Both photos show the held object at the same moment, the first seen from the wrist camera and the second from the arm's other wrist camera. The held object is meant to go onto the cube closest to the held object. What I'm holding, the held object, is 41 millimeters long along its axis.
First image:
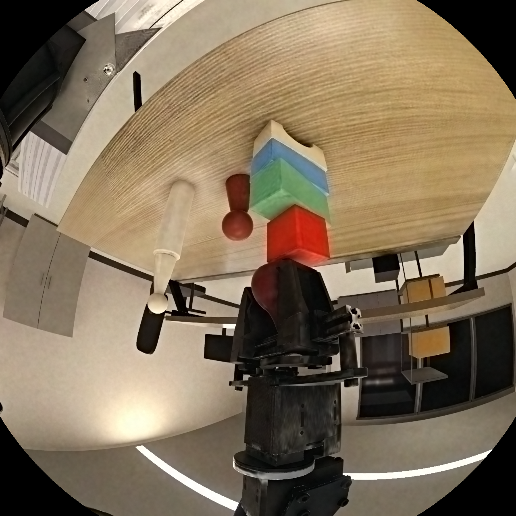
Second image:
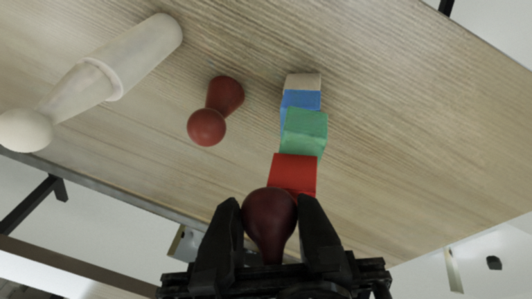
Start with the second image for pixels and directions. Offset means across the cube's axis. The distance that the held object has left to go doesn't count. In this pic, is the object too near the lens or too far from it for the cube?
Too near
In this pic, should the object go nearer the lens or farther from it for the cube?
Farther
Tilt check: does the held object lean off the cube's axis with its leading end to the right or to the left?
left
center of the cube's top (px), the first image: [298, 260]
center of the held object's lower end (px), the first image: [275, 272]
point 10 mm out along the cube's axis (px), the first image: [299, 276]
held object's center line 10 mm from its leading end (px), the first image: [277, 286]
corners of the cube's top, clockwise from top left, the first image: [266, 262], [296, 246], [331, 259], [300, 271]
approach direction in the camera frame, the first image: [0.04, -0.92, 0.38]
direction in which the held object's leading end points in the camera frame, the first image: [-0.11, -0.84, 0.53]
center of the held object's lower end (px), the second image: [268, 200]
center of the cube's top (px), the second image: [291, 203]
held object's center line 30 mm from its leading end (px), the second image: [271, 249]
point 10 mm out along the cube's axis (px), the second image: [289, 217]
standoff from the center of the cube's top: 6 mm
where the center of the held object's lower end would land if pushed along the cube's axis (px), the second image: [269, 192]
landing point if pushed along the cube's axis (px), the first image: [275, 263]
